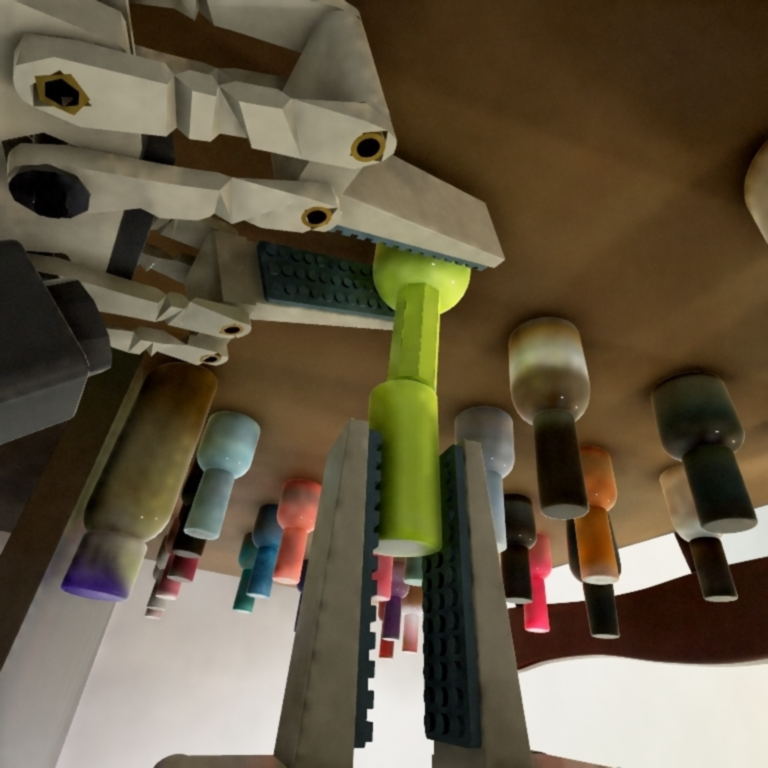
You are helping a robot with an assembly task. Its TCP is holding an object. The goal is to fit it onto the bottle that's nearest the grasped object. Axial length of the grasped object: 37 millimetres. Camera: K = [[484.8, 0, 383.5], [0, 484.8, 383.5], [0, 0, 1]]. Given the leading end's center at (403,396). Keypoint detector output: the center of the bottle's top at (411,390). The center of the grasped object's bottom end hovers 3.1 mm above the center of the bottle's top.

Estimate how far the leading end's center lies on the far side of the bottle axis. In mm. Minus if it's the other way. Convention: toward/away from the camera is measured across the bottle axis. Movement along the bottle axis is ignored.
-1.6
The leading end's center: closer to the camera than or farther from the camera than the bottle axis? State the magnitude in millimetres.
1.6 mm closer
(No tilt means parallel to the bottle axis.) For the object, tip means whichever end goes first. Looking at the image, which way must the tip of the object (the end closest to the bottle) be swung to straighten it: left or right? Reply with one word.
right
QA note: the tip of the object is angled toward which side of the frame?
Left
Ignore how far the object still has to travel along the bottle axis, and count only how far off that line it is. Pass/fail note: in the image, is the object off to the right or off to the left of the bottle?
Off to the left
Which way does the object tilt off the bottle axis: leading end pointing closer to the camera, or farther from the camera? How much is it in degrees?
3° closer
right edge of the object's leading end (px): (437,397)
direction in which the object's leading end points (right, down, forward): [0.04, -0.85, 0.52]
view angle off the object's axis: 60°
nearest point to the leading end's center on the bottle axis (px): (410,400)
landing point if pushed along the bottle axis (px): (404,385)
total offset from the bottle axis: 2.5 mm
